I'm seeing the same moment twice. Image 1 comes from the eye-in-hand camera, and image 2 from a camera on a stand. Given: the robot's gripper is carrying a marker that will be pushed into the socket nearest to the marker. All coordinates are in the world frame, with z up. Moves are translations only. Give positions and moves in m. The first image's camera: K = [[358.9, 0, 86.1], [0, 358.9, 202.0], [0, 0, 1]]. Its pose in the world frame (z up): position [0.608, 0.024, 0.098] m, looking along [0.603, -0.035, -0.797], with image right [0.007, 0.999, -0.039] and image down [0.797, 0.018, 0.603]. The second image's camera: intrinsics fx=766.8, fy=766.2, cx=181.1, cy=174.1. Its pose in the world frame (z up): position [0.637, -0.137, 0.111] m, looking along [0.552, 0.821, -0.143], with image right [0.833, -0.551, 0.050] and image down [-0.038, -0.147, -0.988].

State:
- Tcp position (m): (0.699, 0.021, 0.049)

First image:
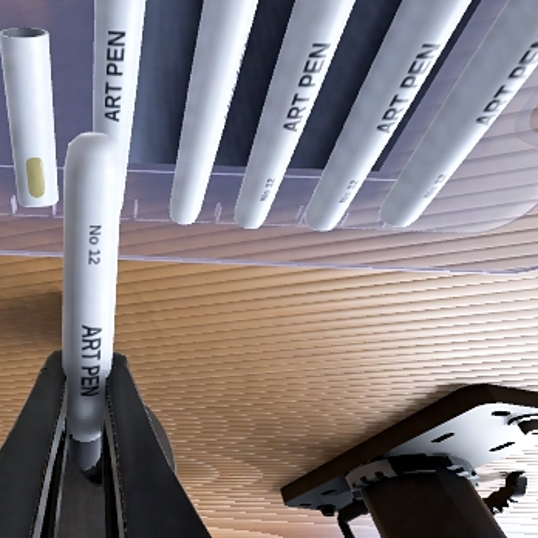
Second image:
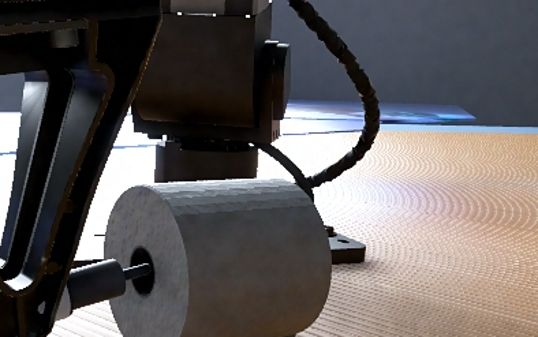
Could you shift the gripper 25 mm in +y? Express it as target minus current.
(0.000, 0.025, 0.000)
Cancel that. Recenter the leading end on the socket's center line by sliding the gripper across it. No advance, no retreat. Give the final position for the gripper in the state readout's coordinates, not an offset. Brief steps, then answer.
Now at (0.699, 0.021, 0.049)
Move by (0.000, 0.005, -0.002)
x: 0.699 + 0.000 = 0.699
y: 0.021 + 0.005 = 0.026
z: 0.049 - 0.002 = 0.047
Answer: (0.699, 0.026, 0.047)
